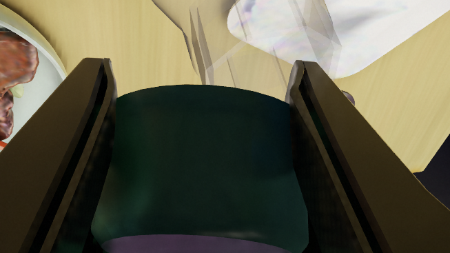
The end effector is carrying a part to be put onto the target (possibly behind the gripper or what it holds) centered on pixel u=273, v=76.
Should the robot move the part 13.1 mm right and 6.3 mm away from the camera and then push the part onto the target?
Not yet. Swing the part's rear end 16 degrees right and 10 degrees towards the camera, pivoting on its leading end. Then make that move, and push it straight on.
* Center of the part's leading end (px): x=203, y=128
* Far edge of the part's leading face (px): x=222, y=160
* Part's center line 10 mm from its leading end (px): x=200, y=192
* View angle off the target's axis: 55 degrees
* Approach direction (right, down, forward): [-0.17, -0.75, 0.64]
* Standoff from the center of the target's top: 10.4 mm
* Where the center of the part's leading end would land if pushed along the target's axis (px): x=191, y=76
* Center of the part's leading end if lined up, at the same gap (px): x=290, y=126
